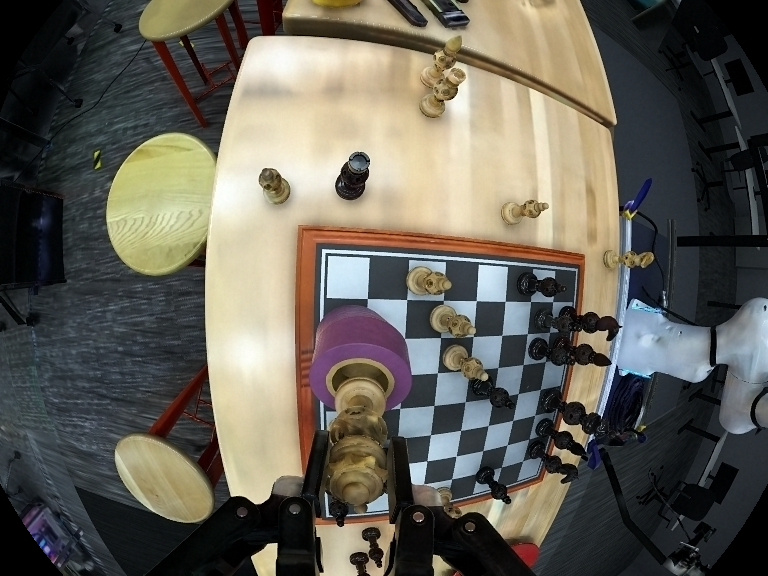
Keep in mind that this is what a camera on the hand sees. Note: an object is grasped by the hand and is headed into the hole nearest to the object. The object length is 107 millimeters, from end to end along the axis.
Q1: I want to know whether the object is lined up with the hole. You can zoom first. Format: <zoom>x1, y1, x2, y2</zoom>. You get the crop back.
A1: <zoom>250, 316, 510, 576</zoom>
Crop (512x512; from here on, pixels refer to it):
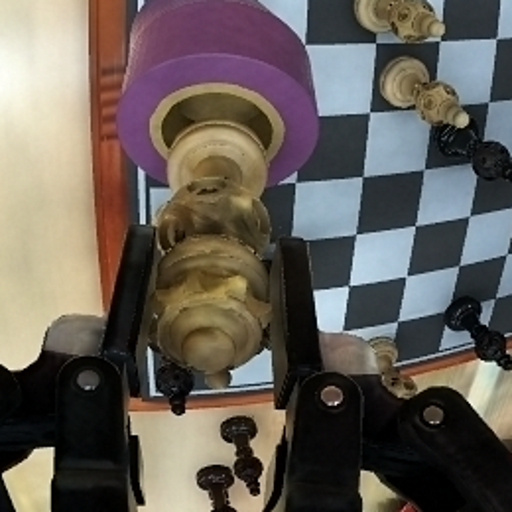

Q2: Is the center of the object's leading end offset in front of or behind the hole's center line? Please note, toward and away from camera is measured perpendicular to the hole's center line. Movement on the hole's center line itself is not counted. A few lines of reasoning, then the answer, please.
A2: Leading end at [217, 164], hole at [217, 134]
Gap along the axis ≈ 10.2 mm
Pushed straight in, it lands at [218, 144]
Its miss has a component of 10.1 px away from the viewer
Scale that way ≈ 1.84 px/mm
Offset = 10.1 / 1.84 = 5.5 mm
Answer: behind

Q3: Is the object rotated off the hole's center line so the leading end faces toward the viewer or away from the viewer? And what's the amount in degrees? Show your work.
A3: If it were straight, the object would be seen about 49° from end-on
It's seen about 21° from end-on
Its tail end leans 49 - 21 = 28° toward the viewer, so its leading end points away from the viewer
Answer: away, 28 degrees

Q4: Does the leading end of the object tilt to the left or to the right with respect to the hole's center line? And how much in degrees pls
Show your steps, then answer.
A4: Leading end at [217, 164]
50 mm back along its center line: [218, 226]
If it were straight, that would be at [214, 283]
The difference has a component of 2.8 px to the right
At about 3.45 px/mm, that's 2.8 / 3.45 = 0.8 mm
Its tail end leans asin(0.8 / 50) = 1° that way, so its leading end points to the left
Answer: left, 1 degree
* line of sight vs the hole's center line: 46 degrees
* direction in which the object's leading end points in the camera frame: [-0.08, 0.01, 1.00]
